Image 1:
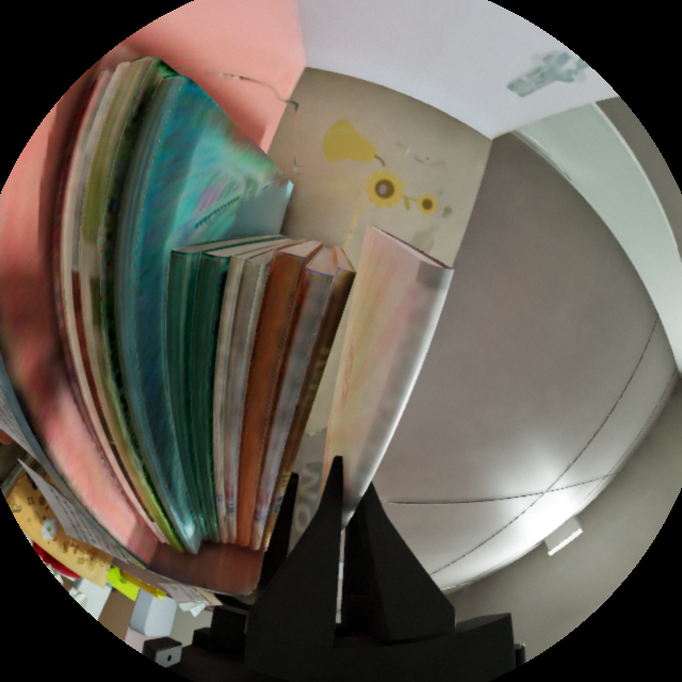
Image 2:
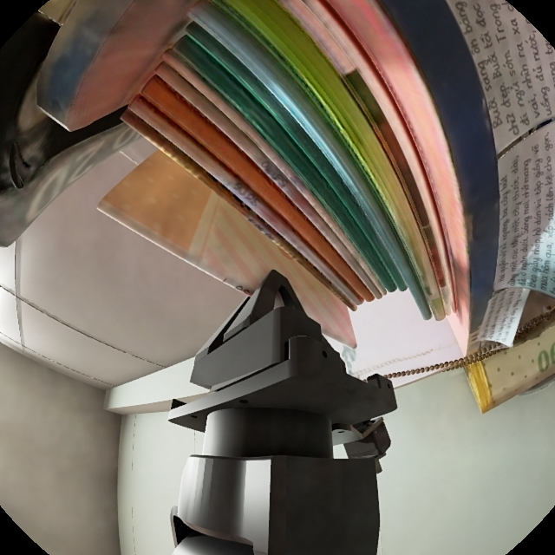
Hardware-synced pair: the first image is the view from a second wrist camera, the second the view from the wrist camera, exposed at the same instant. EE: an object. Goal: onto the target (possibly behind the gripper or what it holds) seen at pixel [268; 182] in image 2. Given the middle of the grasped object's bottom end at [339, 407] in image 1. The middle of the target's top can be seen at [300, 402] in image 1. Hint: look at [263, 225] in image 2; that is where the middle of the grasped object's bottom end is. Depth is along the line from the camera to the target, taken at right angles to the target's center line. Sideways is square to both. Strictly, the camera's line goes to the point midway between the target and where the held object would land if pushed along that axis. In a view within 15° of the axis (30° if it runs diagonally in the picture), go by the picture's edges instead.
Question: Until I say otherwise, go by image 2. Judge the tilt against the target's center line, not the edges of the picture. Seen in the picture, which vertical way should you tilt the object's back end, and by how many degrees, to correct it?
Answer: Up, 9°

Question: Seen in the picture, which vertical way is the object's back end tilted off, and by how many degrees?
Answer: Down, 9°

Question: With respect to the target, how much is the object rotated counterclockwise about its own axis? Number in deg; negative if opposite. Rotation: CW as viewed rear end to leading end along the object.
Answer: 5

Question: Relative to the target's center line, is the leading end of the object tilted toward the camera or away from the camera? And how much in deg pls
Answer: 1° toward

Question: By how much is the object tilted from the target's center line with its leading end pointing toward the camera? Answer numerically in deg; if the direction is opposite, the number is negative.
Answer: 1

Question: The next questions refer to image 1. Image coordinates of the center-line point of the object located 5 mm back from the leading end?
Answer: [347, 408]

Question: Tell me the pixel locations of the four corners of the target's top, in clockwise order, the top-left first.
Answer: [342, 246], [361, 273], [266, 552], [287, 430]

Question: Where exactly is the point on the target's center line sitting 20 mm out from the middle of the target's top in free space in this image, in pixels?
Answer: [326, 408]

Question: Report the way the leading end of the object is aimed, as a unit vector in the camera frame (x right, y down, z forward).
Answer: [-0.99, -0.16, -0.05]

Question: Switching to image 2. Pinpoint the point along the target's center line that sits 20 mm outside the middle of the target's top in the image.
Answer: [251, 196]

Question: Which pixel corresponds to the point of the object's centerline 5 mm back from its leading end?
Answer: [259, 228]

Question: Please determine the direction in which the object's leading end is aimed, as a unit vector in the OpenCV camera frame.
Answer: [0.67, -0.54, -0.50]

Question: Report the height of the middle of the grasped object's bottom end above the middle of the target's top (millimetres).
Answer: 23.6

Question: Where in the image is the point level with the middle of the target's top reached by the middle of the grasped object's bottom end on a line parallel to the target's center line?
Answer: [285, 209]

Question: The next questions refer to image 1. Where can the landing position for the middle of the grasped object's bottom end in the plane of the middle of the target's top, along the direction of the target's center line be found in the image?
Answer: [303, 398]

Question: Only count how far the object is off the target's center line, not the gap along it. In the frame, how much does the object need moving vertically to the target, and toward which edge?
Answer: 3.0 mm, toward the bottom edge

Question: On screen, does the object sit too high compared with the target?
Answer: Yes
